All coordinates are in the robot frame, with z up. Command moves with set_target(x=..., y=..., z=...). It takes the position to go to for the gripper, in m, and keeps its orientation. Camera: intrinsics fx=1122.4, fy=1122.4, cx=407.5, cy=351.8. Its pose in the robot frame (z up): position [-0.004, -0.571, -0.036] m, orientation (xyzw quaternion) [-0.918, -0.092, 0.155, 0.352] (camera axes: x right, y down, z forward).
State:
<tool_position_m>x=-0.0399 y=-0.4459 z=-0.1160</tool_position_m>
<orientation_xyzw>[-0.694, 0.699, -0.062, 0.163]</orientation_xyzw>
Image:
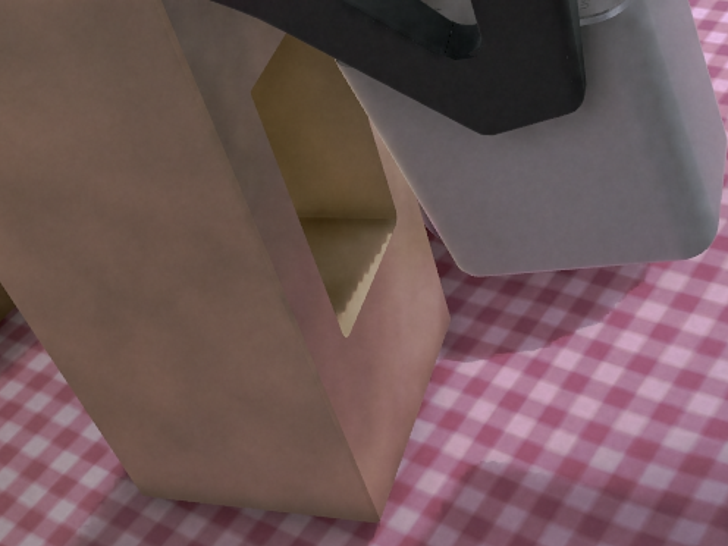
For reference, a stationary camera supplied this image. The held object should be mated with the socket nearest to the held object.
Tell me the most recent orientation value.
[-0.694, 0.699, -0.062, 0.163]
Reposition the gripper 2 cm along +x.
set_target(x=-0.0199, y=-0.4459, z=-0.1160)
